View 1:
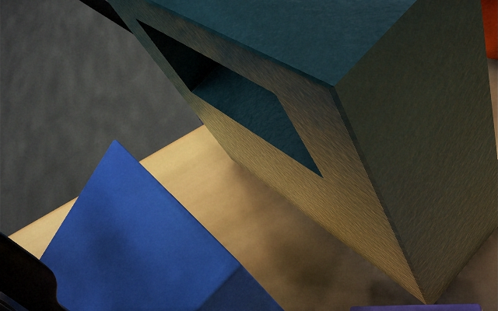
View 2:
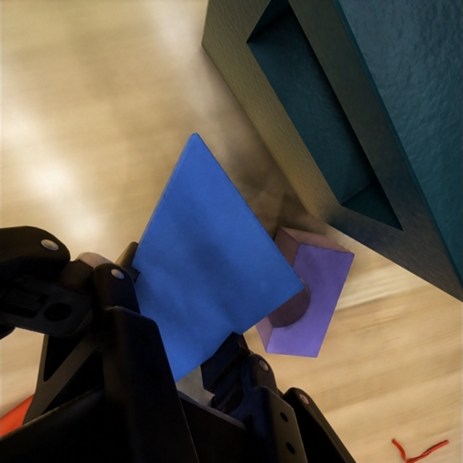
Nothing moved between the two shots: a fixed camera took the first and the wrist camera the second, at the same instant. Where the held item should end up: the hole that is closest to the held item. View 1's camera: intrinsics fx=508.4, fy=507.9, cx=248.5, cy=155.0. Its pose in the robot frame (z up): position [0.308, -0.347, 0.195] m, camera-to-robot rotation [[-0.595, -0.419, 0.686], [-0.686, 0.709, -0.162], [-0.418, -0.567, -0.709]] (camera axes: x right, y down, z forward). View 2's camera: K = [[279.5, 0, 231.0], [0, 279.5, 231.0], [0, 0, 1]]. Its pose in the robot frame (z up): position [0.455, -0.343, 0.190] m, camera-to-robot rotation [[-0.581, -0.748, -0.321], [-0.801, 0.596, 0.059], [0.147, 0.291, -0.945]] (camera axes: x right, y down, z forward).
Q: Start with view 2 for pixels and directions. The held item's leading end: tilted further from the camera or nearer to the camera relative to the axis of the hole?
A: Further
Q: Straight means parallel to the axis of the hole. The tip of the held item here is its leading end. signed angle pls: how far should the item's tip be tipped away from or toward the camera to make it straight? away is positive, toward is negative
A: -2°
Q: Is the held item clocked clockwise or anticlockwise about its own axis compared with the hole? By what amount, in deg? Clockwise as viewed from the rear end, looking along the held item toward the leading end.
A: 1° clockwise
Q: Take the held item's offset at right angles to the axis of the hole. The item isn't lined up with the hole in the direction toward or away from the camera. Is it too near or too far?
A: Too far
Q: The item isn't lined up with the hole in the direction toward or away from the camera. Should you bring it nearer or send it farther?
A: Nearer
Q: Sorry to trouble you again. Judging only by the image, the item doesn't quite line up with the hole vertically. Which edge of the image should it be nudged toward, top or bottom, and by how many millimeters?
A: Top, 6.6 mm
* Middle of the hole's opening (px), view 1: (222, 92)
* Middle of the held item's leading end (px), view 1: (196, 220)
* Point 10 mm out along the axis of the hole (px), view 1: (200, 114)
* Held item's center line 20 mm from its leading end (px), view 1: (150, 266)
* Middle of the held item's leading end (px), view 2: (246, 208)
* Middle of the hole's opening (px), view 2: (320, 131)
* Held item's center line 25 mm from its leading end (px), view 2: (199, 243)
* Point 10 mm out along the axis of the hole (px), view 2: (296, 149)
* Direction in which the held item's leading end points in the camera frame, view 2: [0.80, -0.60, -0.03]
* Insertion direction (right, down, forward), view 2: [0.80, -0.60, -0.06]
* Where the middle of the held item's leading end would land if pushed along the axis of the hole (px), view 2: (313, 158)
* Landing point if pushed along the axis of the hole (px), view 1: (270, 144)
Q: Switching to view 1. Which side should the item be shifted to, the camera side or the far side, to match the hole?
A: The camera side, 4.5 mm.
